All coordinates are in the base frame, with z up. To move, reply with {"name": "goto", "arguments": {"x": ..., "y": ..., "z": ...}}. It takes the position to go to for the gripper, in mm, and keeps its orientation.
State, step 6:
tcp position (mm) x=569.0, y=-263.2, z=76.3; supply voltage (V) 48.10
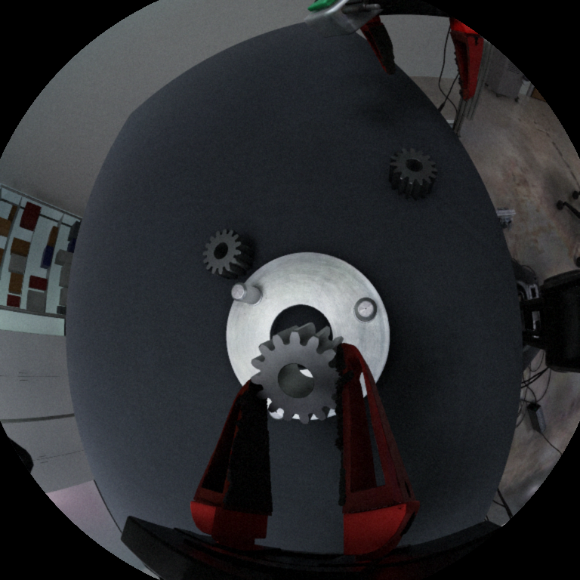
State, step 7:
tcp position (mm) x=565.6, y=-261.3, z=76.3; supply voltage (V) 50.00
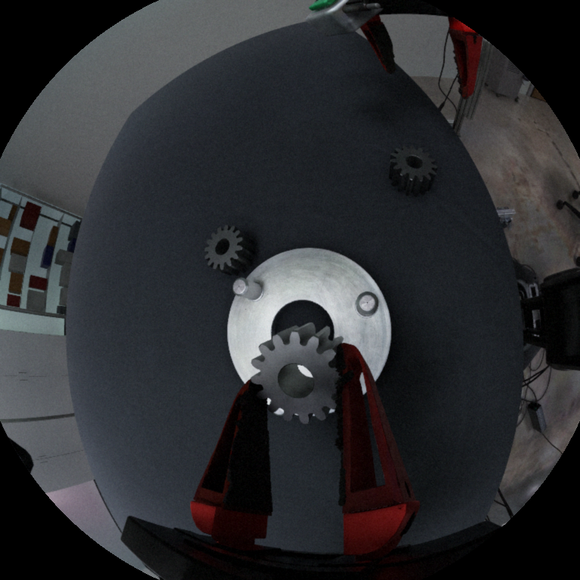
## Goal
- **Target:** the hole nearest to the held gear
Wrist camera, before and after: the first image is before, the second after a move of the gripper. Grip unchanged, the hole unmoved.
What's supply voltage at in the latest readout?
50.00 V
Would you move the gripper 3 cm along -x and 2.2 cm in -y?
{"name": "goto", "arguments": {"x": 535.6, "y": -283.3, "z": 76.3}}
